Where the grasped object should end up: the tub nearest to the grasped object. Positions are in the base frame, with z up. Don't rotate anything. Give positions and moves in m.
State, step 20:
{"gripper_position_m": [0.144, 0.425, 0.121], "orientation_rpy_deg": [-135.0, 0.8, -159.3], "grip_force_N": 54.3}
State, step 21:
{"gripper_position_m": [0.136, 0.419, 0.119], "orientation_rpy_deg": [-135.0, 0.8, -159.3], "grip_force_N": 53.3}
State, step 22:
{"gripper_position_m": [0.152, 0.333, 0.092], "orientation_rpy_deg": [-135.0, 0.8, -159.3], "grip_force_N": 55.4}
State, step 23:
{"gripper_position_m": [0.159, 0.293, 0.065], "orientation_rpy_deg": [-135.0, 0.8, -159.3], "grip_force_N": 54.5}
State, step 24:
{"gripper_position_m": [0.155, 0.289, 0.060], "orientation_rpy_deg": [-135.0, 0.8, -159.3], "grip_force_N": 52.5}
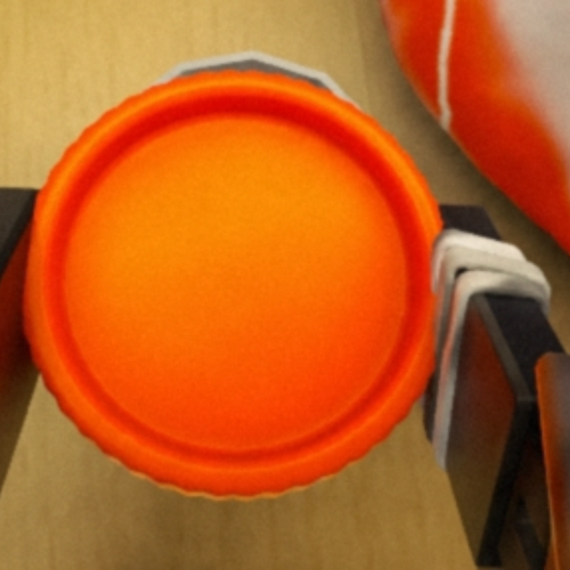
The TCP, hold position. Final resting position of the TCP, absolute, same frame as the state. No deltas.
[0.155, 0.289, 0.060]
